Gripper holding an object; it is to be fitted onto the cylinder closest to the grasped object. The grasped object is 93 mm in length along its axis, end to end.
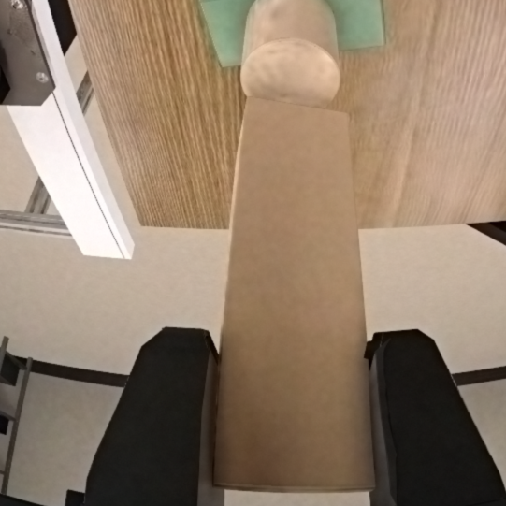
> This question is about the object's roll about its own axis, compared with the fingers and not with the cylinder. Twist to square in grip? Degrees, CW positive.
-13°

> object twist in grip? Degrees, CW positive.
+13°

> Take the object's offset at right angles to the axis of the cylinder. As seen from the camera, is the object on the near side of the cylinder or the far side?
far

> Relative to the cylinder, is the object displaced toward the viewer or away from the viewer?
Away from the viewer

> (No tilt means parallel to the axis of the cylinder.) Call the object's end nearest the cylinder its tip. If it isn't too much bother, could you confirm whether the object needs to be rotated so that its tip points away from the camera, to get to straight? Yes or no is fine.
No

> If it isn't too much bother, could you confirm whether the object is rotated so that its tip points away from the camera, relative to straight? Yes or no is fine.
Yes

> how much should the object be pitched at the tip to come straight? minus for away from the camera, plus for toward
+4°
